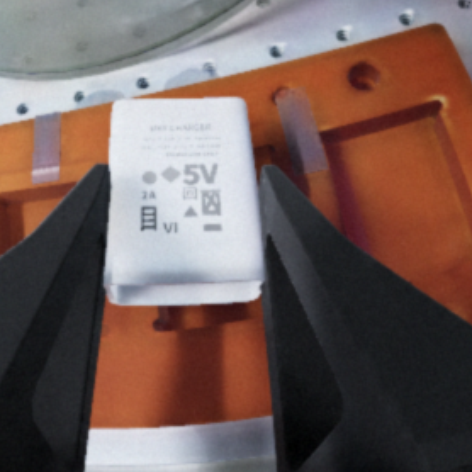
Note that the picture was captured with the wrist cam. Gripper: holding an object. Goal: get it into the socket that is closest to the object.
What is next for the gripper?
Swing the object's top 14.7° left and 2.3° down in the image, pivoting on its leading end. Turn it 3.9° counterclockwise, as seen from its top. Shift the object 8.1 mm right and 3.9 mm down in the image. Then slide it straight in.
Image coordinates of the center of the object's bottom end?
(180, 218)
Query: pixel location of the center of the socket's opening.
(216, 236)
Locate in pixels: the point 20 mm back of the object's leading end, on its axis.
(182, 187)
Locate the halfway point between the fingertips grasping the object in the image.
(185, 186)
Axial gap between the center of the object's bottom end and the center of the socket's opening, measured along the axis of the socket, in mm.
6.2 mm
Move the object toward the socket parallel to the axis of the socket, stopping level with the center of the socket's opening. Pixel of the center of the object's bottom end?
(186, 225)
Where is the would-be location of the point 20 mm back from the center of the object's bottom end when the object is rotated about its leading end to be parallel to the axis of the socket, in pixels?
(159, 191)
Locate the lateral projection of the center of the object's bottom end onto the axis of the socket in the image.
(212, 229)
